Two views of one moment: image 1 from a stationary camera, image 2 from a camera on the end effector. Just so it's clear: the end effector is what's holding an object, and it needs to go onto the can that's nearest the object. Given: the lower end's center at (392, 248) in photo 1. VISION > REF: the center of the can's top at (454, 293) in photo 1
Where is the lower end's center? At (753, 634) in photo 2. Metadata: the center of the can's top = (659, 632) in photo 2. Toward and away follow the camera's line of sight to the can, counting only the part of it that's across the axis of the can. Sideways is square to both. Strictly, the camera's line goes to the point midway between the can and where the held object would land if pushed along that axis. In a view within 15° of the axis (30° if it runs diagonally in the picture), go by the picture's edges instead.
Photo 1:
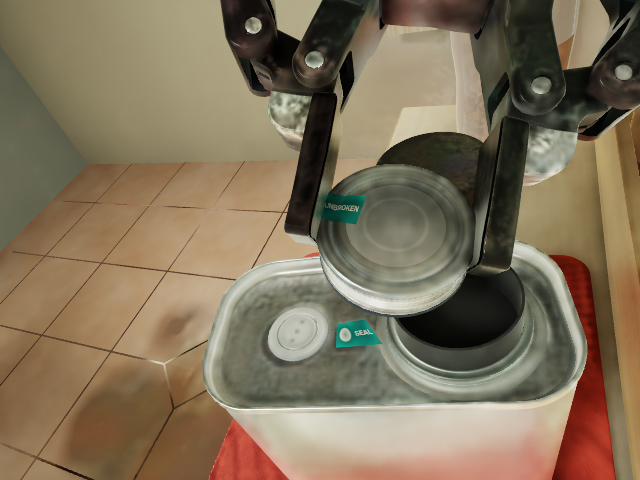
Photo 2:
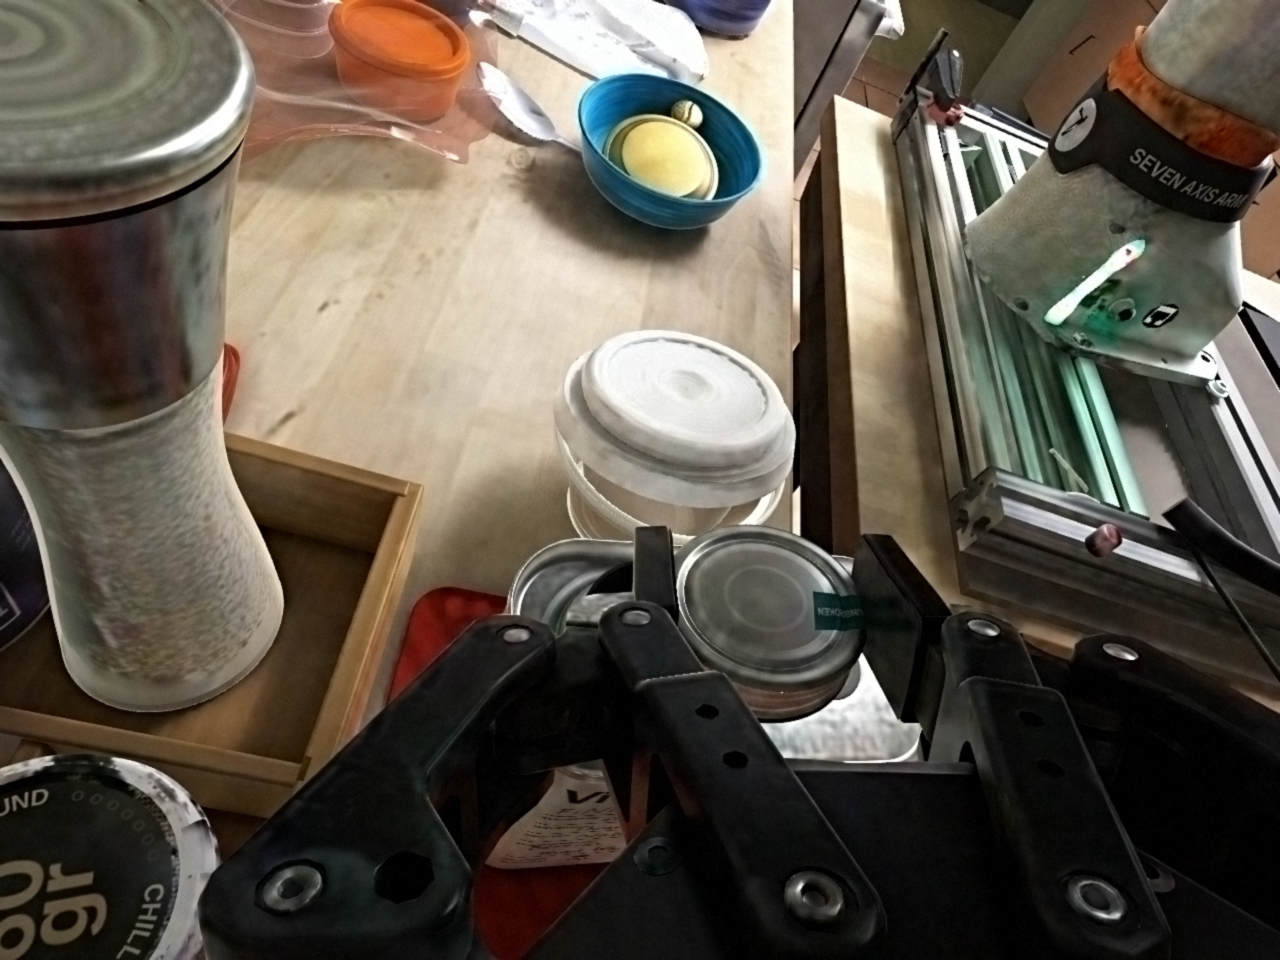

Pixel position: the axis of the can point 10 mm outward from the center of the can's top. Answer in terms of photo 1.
(452, 271)
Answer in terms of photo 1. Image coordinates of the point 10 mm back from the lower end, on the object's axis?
(394, 229)
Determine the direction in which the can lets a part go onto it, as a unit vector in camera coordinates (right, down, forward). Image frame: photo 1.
[0.25, 0.69, 0.68]
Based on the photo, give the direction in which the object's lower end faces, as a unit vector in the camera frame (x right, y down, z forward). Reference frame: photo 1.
[0.08, 0.53, 0.84]
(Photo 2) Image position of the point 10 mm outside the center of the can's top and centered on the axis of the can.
(674, 613)
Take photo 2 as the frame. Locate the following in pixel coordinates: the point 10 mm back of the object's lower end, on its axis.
(762, 605)
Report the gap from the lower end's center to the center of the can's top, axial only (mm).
14.9
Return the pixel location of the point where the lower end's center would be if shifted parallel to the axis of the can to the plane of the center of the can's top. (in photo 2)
(726, 660)
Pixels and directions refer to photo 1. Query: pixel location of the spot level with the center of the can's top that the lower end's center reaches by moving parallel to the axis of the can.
(399, 280)
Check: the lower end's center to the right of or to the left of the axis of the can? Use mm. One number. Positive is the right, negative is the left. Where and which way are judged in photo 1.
-15.3
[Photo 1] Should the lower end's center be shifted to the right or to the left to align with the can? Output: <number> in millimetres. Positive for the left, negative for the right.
-15.3
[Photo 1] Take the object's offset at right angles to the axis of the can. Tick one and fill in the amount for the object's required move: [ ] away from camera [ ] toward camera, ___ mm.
Toward camera, 7.6 mm
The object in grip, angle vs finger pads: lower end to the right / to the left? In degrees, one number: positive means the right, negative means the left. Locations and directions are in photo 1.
3
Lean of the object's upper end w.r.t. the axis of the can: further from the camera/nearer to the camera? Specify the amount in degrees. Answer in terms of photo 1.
13 degrees nearer
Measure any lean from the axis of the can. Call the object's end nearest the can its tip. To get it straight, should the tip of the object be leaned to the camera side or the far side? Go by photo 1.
Lean it 13° to the camera side.
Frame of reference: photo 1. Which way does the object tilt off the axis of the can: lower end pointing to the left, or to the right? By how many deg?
10 degrees left
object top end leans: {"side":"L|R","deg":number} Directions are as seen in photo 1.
{"side":"R","deg":10}
